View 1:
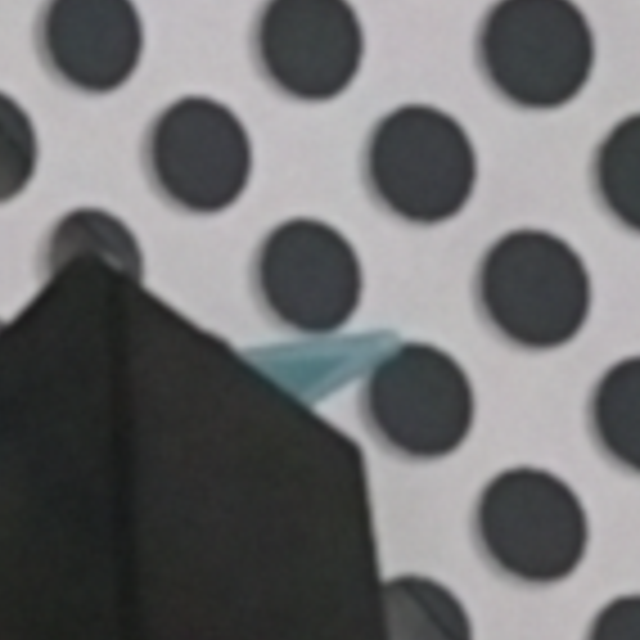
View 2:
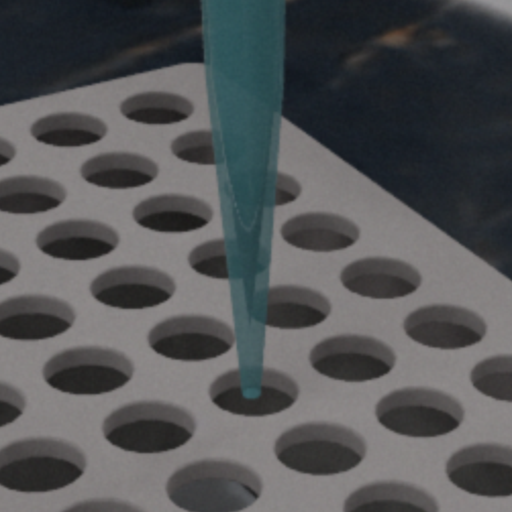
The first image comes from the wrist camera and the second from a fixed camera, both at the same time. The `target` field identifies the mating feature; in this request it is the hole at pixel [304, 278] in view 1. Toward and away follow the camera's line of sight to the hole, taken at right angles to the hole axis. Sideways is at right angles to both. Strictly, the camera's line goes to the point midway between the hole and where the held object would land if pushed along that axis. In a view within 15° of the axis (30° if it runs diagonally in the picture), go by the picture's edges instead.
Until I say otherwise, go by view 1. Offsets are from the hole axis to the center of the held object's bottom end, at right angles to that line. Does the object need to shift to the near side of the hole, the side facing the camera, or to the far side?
far
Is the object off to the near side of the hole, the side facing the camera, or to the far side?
near
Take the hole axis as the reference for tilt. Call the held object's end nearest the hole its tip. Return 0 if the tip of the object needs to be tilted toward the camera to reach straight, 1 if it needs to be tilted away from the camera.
0
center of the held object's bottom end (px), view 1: [390, 341]
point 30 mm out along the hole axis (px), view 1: [109, 355]
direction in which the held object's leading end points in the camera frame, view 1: [0.37, -0.10, 0.92]
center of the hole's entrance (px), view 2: [320, 447]
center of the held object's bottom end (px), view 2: [251, 393]
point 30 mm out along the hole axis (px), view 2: [329, 138]
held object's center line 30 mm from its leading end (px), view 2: [245, 88]
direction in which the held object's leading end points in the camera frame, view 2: [-0.09, 0.81, 0.58]
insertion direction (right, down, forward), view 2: [-0.11, 0.83, 0.54]
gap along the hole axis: 2.5 mm
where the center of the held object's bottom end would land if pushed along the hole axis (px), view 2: [251, 417]
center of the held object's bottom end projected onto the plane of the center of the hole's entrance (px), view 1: [404, 335]
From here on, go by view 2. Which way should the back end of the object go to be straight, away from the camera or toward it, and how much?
Away from the camera, 2 degrees.
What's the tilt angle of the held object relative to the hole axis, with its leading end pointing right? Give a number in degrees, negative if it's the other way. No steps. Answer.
1
